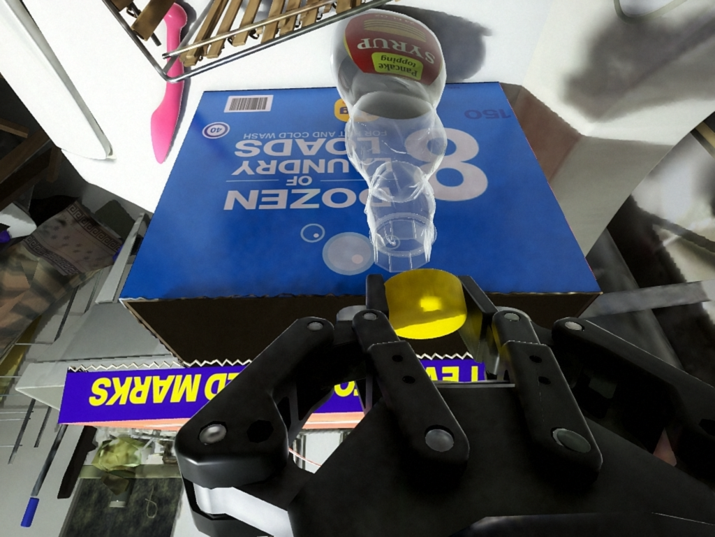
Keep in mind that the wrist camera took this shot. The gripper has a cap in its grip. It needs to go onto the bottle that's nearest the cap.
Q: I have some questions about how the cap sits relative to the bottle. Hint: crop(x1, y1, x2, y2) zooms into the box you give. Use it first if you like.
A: crop(340, 140, 550, 350)
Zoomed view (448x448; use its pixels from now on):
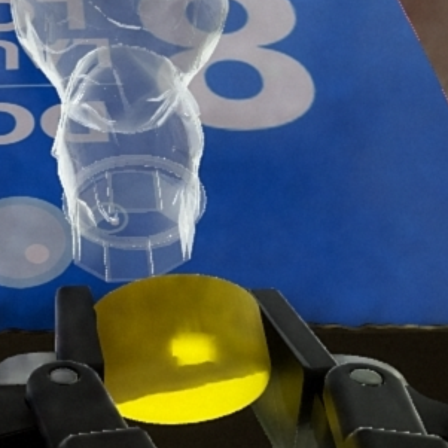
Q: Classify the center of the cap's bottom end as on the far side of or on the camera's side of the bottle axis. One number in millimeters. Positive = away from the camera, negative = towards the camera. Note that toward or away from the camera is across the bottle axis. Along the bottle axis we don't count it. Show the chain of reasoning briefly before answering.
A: Leading end at x=171, y=321, bottle at x=133, y=247
Gap along the axis ≈ 29.5 mm
Pushed straight on, it lands at x=158, y=211
Its miss has a component of 32.9 px towards the camera
Scale that way ≈ 2.69 px/mm
Offset = 32.9 / 2.69 = 12.2 mm
Answer: -12.2
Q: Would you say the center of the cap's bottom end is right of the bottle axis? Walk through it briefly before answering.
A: Leading end at x=171, y=321, bottle at x=133, y=247
Gap along the axis ≈ 29.5 mm
Pushed straight on, it lands at x=158, y=211
Its miss has a component of 28.8 px right
Scale that way ≈ 4.33 px/mm
Offset = 28.8 / 4.33 = 6.7 mm
Answer: Yes
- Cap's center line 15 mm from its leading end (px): x=180, y=386
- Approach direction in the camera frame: [-0.01, -0.81, 0.59]
